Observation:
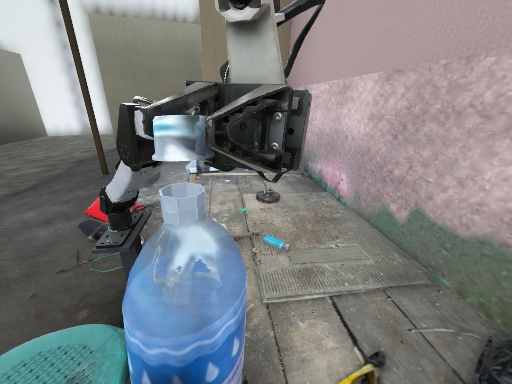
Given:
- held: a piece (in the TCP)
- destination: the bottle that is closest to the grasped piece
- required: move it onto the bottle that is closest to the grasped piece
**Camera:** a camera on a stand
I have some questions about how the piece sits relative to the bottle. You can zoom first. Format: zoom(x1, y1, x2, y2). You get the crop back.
zoom(140, 110, 280, 250)
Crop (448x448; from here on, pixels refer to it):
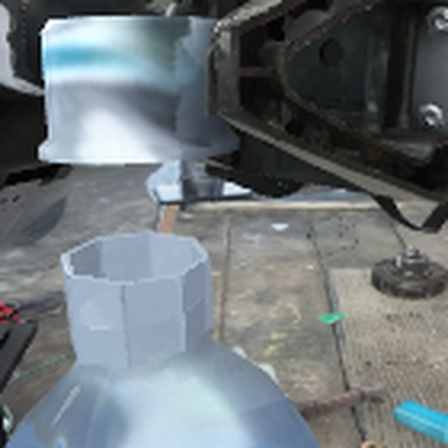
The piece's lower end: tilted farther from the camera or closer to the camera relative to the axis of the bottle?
Closer
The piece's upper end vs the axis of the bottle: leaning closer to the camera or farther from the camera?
Farther
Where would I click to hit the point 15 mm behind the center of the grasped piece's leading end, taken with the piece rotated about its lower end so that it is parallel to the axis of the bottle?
x=135, y=63
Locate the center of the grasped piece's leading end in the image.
x=143, y=151
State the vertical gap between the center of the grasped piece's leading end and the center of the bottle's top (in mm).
22.7
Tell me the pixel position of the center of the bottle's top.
x=135, y=254
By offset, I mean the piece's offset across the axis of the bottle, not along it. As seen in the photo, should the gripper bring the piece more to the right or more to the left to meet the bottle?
It should bring it more to the left.
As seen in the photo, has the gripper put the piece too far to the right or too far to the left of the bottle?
It has put it too far to the right.
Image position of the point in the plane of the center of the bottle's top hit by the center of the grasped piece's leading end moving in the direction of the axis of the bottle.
x=154, y=270
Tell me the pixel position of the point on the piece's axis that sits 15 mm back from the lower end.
x=133, y=62
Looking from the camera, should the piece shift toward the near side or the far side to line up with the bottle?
Far side
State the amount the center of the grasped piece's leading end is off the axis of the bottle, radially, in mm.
9.6
